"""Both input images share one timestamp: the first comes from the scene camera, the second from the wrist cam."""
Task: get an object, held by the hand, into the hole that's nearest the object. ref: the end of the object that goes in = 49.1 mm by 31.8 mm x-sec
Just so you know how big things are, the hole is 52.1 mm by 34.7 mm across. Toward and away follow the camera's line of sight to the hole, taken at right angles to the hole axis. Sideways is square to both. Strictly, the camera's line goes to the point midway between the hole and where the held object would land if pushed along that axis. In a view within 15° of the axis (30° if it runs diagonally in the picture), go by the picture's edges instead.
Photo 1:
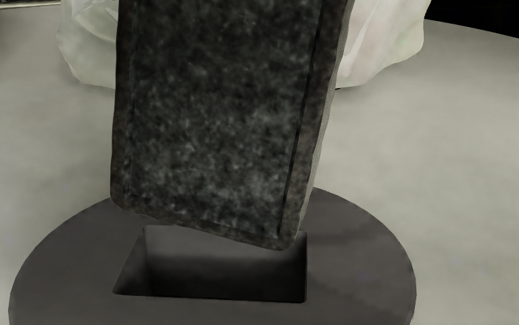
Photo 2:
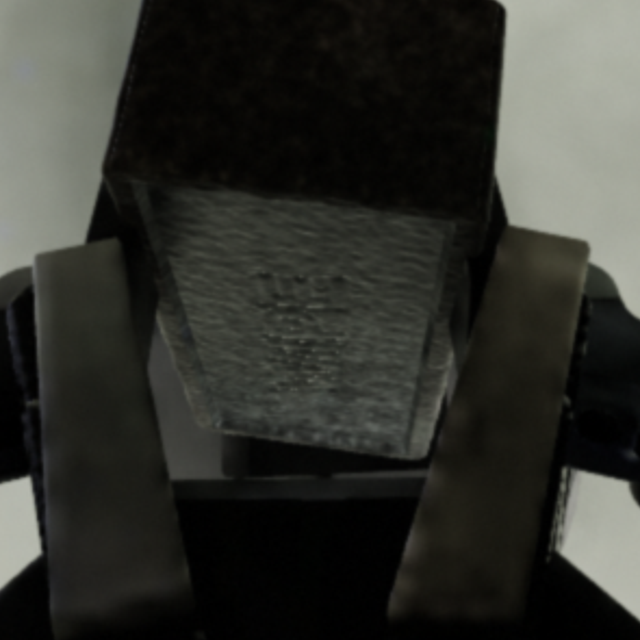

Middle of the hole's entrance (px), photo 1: (216, 260)
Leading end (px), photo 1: (215, 204)
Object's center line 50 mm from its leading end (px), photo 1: (241, 22)
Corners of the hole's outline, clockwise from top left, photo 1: (144, 224), (307, 230), (307, 303), (109, 294)
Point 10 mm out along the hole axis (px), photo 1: (215, 230)
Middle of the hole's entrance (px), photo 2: (333, 397)
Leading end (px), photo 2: (321, 374)
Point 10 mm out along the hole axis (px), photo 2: (325, 385)
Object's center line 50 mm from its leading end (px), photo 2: (317, 291)
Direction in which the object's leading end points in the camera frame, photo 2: [0.04, 0.45, 0.89]
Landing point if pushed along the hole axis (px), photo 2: (334, 397)
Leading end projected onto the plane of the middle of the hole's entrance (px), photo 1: (218, 260)

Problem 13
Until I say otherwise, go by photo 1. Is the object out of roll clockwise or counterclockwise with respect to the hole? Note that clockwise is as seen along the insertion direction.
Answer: Clockwise

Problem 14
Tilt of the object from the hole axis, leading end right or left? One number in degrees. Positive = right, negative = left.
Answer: -9

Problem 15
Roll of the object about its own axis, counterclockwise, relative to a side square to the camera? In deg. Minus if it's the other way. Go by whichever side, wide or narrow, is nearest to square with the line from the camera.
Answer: -13

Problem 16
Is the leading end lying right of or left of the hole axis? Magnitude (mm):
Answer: Right, 0.4 mm

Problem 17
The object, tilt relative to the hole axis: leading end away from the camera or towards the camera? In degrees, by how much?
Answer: Away, 1°

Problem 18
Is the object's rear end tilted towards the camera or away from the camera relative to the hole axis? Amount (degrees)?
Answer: Towards, 1°

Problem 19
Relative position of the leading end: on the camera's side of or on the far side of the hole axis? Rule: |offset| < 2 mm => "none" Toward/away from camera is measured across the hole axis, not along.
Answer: none

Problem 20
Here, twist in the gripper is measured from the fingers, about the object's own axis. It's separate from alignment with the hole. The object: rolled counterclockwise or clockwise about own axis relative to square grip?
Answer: Clockwise

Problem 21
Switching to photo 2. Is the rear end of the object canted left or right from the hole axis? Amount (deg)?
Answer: Right, 8°

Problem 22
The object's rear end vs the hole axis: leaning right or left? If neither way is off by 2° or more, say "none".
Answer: Right
